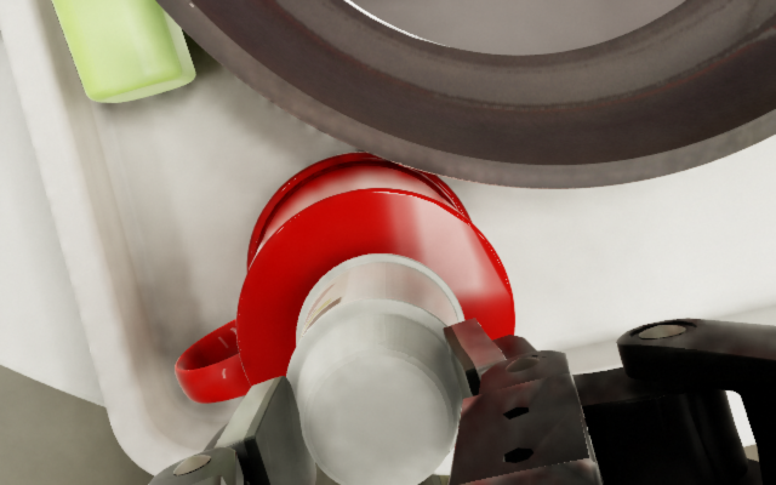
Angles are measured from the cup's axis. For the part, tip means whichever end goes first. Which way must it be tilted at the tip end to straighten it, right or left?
left
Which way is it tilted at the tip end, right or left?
right
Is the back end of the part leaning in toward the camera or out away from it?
toward
